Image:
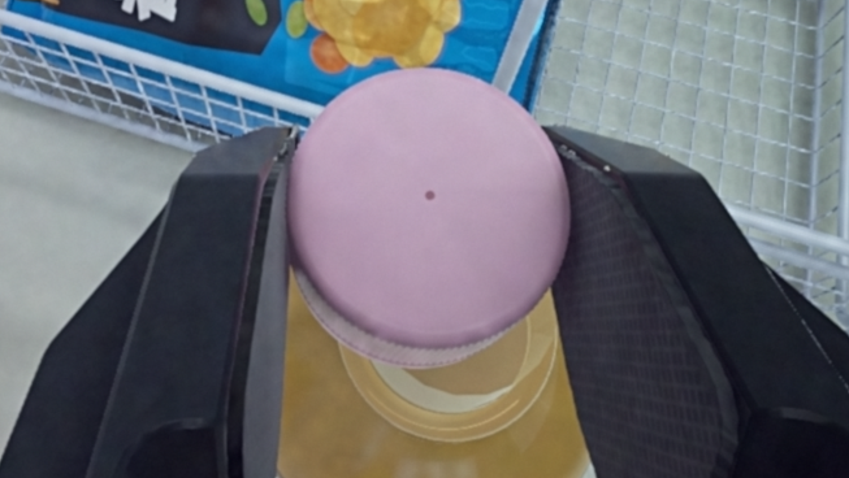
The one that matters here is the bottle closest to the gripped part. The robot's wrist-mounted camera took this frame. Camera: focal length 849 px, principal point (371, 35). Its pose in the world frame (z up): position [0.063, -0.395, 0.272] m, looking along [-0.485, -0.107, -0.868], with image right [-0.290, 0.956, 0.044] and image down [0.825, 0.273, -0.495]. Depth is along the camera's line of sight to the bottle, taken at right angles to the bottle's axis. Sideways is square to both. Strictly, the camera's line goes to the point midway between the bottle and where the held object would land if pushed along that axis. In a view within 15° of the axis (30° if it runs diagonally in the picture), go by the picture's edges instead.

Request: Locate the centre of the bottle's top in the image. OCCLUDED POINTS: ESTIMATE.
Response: (463, 292)

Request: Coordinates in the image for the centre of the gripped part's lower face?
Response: (413, 236)

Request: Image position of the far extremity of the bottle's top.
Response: (498, 207)

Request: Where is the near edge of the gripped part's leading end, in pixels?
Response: (359, 354)

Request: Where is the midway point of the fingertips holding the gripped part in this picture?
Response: (411, 131)

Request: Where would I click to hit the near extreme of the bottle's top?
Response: (424, 386)

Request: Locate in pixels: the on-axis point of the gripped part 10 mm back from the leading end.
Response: (421, 215)

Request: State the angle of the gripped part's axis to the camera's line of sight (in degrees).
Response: 14

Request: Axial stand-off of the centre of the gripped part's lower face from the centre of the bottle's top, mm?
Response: 9.0 mm

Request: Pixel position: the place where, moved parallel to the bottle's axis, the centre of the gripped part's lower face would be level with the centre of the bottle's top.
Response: (407, 256)

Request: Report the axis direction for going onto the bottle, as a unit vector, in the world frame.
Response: [0.00, 0.00, -1.00]

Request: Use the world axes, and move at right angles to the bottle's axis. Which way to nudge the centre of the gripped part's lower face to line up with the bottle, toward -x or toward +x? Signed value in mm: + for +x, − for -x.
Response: 2.2

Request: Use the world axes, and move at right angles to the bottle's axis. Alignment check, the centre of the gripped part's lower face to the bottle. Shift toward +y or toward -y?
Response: +y

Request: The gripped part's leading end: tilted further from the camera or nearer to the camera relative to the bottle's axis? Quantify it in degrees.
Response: 3° further

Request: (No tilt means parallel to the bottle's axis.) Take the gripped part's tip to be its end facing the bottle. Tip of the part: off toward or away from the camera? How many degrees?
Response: Away, 3°

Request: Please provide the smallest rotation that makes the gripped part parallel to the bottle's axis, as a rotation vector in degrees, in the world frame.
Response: [1, -3, 0]

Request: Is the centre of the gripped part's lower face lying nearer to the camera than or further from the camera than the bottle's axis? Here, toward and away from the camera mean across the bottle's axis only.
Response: further

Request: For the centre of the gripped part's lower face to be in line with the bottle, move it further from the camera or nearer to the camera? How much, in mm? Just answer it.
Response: 1.0 mm nearer

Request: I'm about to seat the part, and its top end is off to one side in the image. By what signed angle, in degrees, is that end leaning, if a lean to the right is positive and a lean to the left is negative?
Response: 2°

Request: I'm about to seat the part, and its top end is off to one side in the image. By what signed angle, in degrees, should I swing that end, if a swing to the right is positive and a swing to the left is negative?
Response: -2°
